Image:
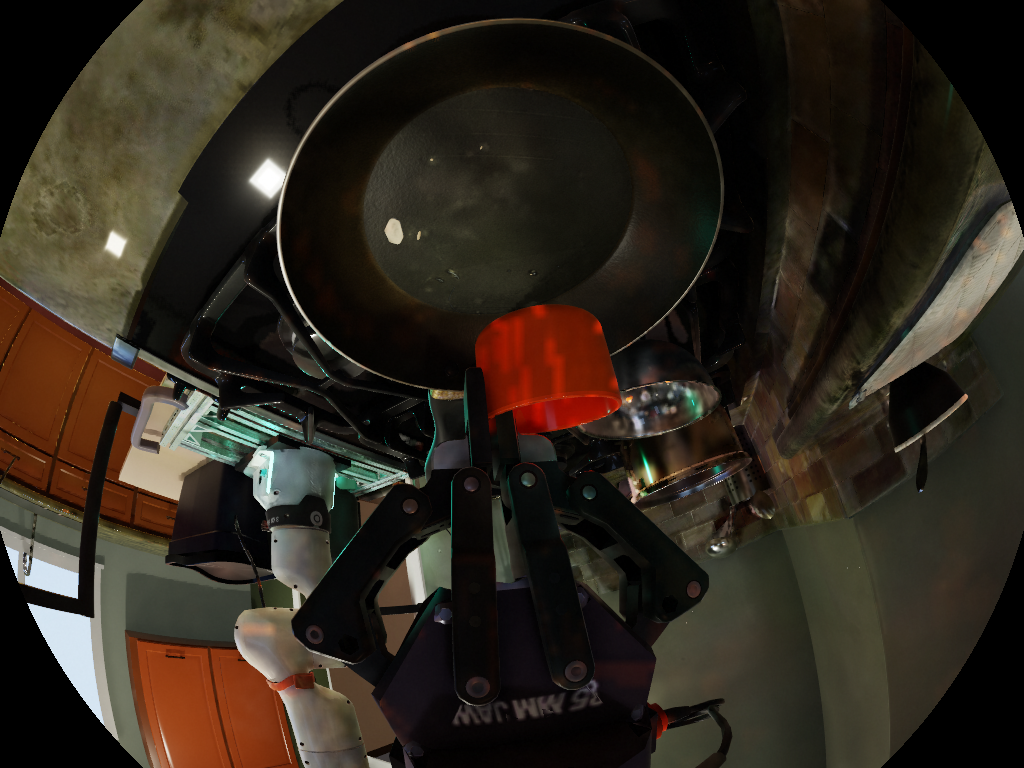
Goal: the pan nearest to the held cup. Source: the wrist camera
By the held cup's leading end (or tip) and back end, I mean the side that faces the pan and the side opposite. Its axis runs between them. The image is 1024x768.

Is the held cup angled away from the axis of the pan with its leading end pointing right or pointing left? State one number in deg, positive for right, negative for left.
+6
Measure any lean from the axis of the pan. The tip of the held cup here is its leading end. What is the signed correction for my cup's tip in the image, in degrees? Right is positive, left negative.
-6°
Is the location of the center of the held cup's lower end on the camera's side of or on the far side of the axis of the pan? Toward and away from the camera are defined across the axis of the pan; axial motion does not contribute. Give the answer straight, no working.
Far side
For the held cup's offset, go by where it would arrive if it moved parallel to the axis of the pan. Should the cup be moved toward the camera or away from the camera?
toward the camera
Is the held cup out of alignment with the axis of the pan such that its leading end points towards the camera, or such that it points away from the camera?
Towards
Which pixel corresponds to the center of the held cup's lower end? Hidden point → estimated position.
(537, 333)
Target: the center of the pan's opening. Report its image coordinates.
(516, 266)
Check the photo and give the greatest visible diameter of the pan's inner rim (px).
440 px
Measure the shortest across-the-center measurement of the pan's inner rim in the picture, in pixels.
357 px
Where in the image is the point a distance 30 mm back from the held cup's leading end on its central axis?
(550, 404)
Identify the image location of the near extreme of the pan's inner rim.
(434, 38)
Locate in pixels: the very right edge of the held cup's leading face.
(596, 321)
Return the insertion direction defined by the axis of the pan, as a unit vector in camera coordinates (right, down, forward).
[-0.19, -0.83, 0.52]
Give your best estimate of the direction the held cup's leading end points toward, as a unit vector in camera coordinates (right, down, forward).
[-0.14, -0.94, 0.32]
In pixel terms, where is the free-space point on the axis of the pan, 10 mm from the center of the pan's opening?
(521, 281)
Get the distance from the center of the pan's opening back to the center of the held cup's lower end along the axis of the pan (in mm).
29.9 mm
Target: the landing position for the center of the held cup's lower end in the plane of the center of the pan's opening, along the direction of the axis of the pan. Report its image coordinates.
(521, 284)
